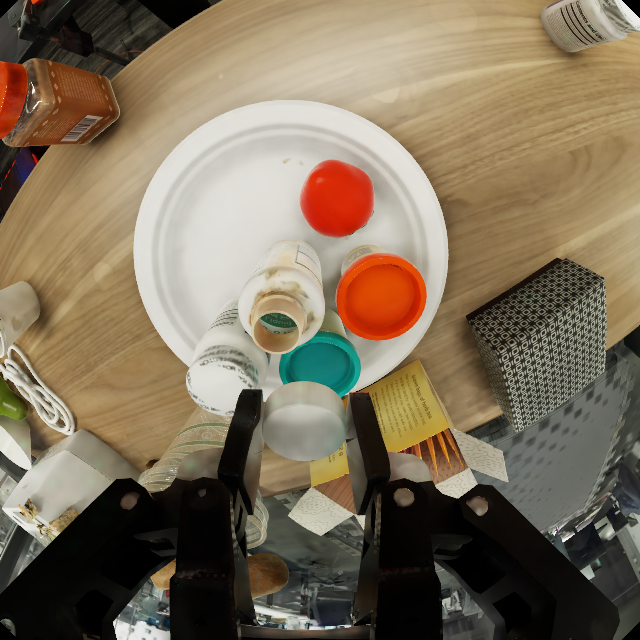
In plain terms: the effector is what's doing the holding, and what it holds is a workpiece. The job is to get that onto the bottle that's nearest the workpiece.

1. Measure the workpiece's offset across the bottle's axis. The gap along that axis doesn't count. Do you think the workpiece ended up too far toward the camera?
No
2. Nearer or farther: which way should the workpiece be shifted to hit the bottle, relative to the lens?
Nearer
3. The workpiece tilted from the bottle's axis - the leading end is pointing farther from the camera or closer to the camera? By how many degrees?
1° farther
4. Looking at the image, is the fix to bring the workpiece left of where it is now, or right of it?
The fix is to bring it left.
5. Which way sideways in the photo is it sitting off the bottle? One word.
right
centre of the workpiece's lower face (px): (304, 412)
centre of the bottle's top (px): (276, 333)
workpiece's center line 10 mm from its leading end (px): (303, 433)
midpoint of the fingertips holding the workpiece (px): (304, 409)
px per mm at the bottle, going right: 2.4
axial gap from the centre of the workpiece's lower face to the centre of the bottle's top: 35.0 mm
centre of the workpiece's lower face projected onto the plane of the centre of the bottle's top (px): (306, 355)
